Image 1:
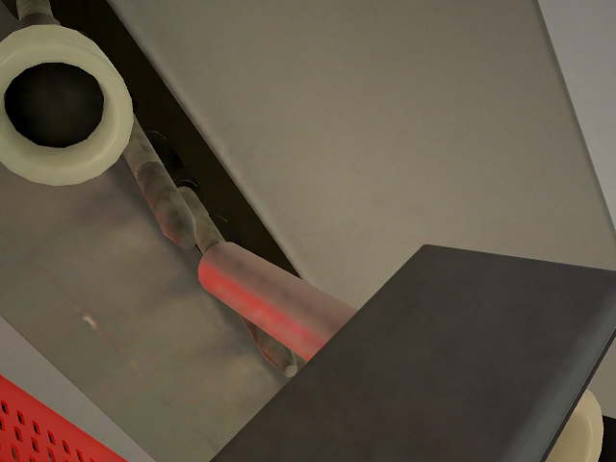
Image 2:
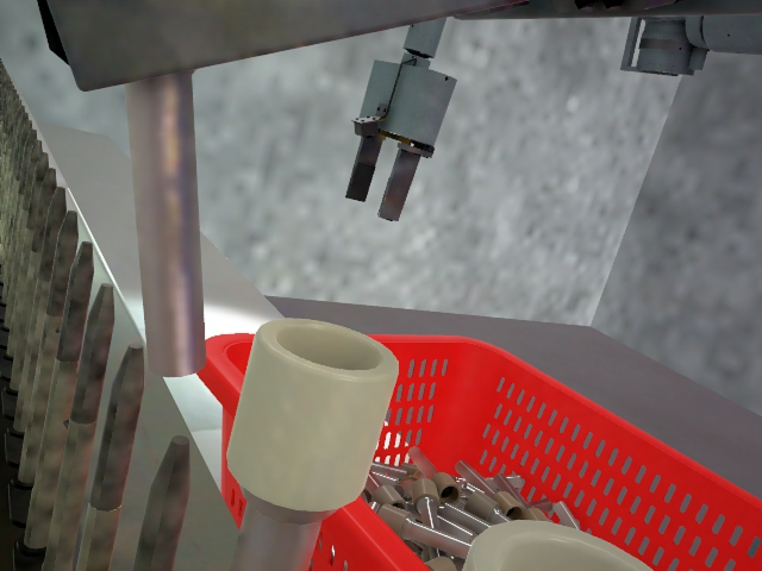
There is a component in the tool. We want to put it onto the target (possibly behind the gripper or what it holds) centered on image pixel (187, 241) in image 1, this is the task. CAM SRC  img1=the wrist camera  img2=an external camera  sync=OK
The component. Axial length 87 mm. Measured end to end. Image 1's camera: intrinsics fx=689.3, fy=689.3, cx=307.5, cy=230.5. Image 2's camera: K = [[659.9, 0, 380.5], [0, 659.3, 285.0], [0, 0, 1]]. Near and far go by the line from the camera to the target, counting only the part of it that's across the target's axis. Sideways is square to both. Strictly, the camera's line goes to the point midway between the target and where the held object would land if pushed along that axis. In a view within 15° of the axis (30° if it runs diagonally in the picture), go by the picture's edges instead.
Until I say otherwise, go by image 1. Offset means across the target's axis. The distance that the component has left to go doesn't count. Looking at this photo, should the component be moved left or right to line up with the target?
It should be moved left.
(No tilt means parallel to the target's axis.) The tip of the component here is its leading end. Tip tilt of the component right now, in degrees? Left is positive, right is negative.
+14°
